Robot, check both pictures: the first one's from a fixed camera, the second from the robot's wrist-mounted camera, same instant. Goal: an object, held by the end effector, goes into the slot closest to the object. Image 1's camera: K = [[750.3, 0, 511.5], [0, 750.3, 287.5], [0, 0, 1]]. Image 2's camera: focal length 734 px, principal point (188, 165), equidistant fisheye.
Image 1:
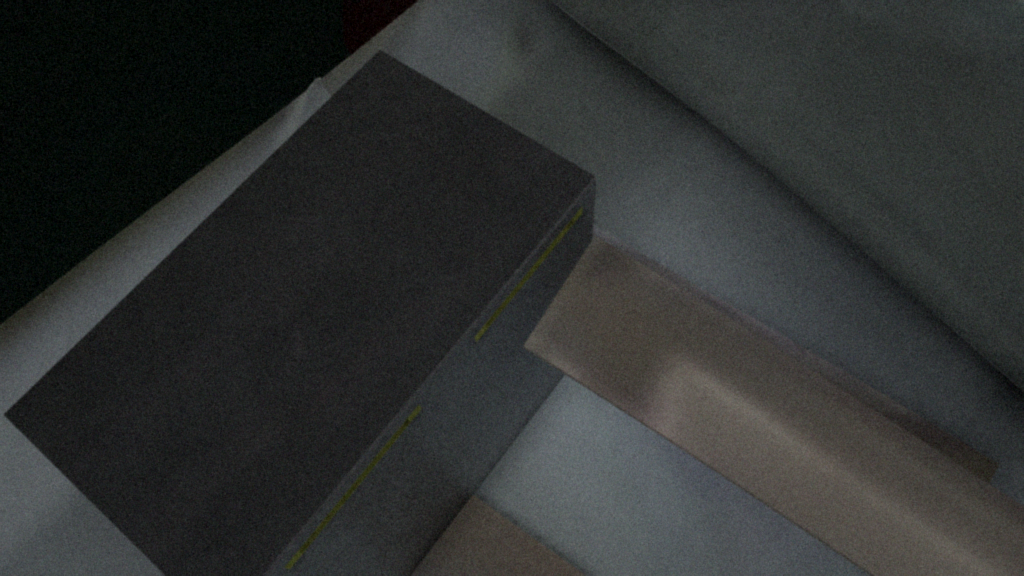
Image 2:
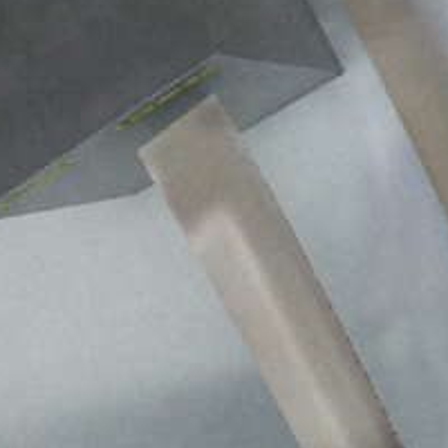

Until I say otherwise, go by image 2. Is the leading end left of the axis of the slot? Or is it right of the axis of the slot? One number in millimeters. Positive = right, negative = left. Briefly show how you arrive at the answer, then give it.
Leading end at (174, 120), slot at (162, 99)
Gap along the axis ≈ 5.6 mm
Pushed straight in, it lands at (164, 99)
Its miss has a component of 1.5 px right
Scale that way ≈ 4.29 px/mm
Offset = 1.5 / 4.29 = 0.3 mm
=> 0.3
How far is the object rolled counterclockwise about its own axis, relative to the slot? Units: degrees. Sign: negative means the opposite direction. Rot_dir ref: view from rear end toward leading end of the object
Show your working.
Across its leading end, its midline runs from (135, 147) to (214, 91)
Matched to the slot, that would run from (136, 146) to (214, 91)
So it's rolled about 2° clockwise
=> -2
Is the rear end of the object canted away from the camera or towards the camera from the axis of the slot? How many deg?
2° away
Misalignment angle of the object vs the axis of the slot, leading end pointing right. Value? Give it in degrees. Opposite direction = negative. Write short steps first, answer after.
Leading end at (174, 120)
50 mm back along its center line: (281, 309)
If it were straight, that would be at (265, 318)
The difference has a component of 18.1 px right
At about 4.44 px/mm, that's 18.1 / 4.44 = 4.1 mm
Its rear end leans asin(4.1 / 50) = 5° that way, so its leading end points left
=> -5
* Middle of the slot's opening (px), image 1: (530, 272)
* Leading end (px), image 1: (557, 288)
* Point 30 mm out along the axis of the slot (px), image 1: (675, 367)
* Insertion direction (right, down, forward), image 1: [-0.79, -0.53, 0.30]
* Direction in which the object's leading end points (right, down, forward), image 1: [-0.82, -0.52, 0.22]
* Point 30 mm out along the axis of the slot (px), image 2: (216, 216)
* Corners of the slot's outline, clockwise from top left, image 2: (120, 125), (202, 72), (207, 72), (125, 125)
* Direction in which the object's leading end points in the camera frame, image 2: [-0.49, -0.86, 0.13]
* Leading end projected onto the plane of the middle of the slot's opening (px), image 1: (531, 271)
